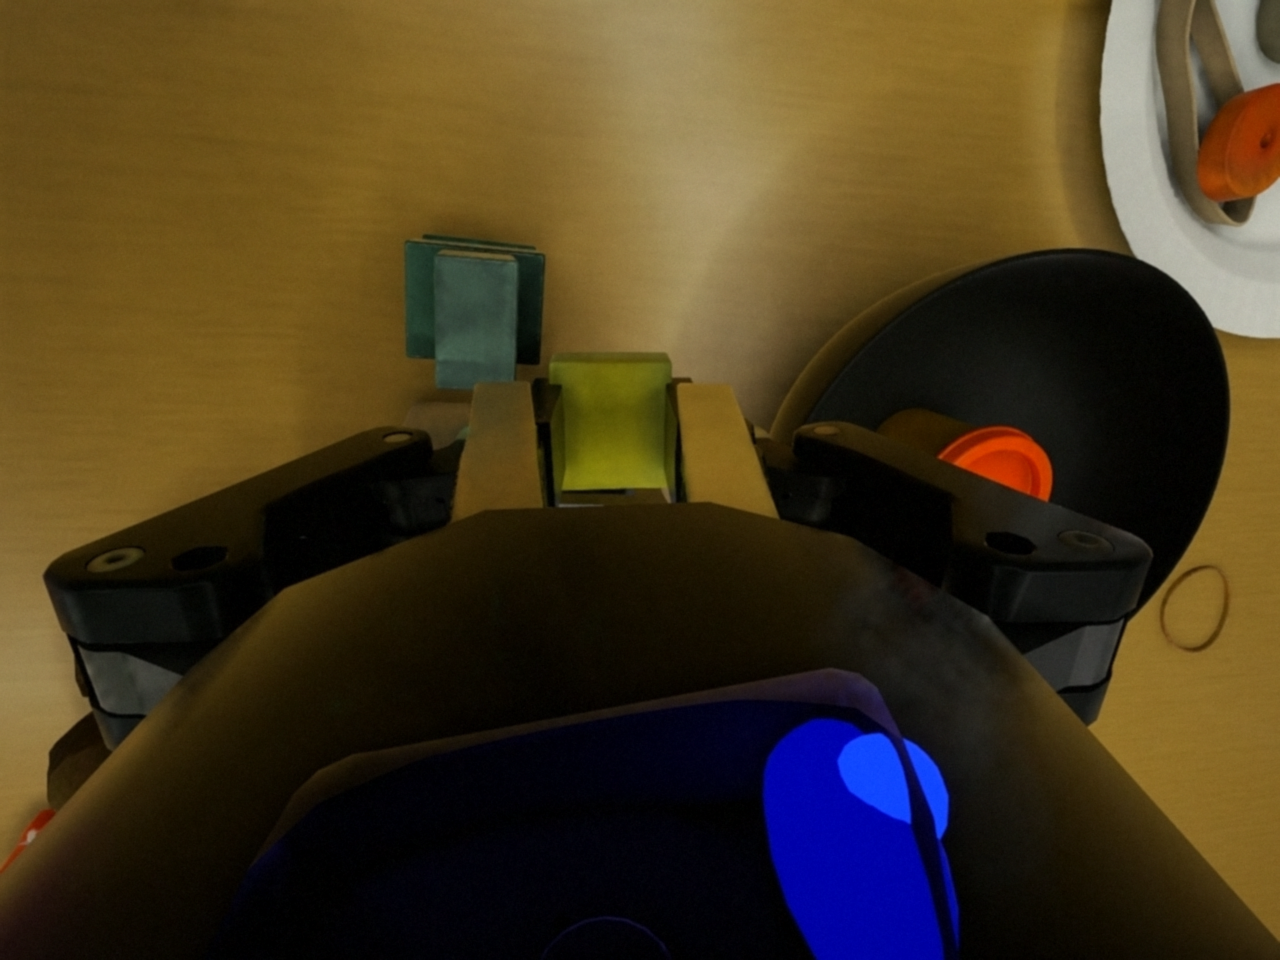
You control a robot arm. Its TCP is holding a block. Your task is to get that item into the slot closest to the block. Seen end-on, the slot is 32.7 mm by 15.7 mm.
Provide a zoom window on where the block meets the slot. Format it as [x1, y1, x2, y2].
[460, 300, 770, 610]
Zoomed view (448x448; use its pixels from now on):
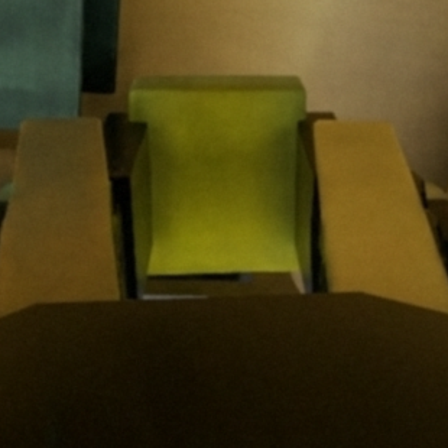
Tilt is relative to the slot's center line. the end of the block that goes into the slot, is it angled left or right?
right
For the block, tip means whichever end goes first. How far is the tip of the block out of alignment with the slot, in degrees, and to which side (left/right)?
5 degrees, right
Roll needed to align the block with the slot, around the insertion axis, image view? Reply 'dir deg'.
ccw 8
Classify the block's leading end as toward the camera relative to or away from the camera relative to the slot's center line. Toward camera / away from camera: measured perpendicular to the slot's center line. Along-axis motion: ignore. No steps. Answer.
Toward
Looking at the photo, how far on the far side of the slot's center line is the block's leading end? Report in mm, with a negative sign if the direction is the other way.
-10.1
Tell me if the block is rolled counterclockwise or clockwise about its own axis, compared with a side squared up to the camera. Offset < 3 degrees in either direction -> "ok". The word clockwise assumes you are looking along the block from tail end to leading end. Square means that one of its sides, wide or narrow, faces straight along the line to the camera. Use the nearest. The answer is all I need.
ok
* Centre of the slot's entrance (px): (163, 263)
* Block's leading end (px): (219, 264)
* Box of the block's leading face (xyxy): [137, 251, 301, 277]
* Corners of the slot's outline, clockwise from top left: (75, 246), (241, 251), (255, 281), (75, 277)
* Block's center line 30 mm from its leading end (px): (216, 97)
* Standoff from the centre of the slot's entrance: 4.7 mm
